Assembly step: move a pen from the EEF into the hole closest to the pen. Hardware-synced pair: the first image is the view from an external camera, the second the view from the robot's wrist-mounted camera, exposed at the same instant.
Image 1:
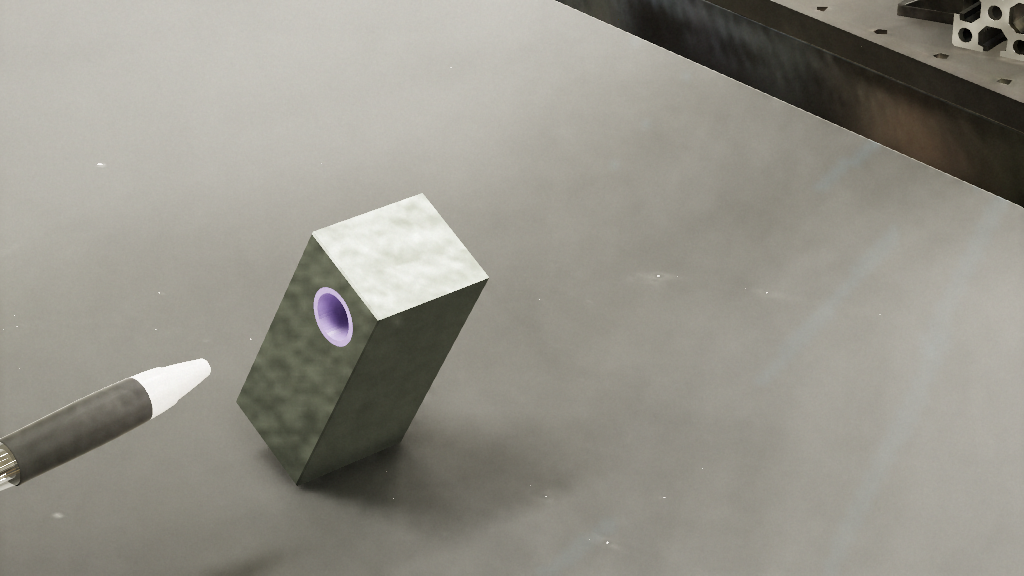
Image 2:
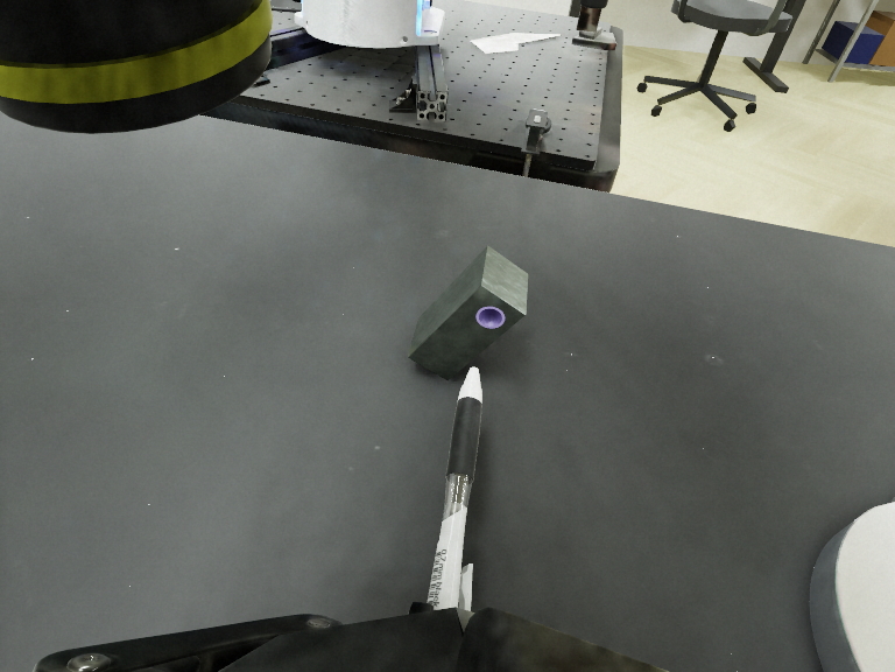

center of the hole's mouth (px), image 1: [333, 317]
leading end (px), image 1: [205, 366]
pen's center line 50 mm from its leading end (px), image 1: [19, 457]
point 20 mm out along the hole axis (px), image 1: [263, 343]
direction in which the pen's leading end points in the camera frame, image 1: [0.73, -0.37, 0.58]
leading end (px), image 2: [474, 369]
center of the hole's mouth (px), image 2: [490, 317]
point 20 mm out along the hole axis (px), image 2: [486, 345]
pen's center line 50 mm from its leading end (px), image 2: [460, 471]
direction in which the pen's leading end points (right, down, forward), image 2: [0.14, -0.74, 0.66]
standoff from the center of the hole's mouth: 33.3 mm
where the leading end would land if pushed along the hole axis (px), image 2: [481, 320]
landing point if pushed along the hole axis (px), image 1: [322, 322]

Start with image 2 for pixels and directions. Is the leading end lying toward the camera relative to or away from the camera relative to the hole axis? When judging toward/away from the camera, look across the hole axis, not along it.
away

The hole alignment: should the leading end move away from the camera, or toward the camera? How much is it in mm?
toward, 2.7 mm

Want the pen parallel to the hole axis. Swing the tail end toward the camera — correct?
yes

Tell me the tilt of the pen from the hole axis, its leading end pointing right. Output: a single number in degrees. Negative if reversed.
-1

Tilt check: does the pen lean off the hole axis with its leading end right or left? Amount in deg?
left, 1°
